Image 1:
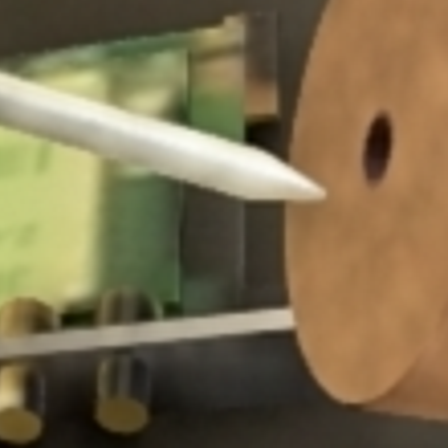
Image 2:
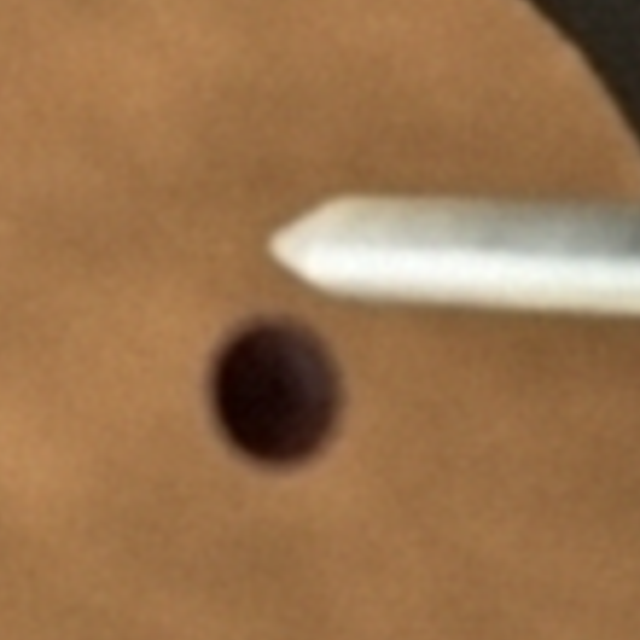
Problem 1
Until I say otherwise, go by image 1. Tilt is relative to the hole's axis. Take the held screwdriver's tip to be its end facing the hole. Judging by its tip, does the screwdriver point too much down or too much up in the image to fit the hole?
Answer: down
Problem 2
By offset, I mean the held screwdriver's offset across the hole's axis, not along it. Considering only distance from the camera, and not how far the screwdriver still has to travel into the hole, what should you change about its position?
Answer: Move it farther from the camera
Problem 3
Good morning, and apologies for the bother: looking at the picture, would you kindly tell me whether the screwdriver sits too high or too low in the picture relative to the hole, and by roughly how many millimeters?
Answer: Too low, by 4 mm
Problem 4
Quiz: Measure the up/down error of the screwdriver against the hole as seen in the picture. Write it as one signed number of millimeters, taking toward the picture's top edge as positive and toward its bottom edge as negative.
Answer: -4 mm
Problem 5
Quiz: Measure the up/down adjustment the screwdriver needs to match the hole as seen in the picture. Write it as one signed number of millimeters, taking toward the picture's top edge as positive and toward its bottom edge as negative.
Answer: +4 mm
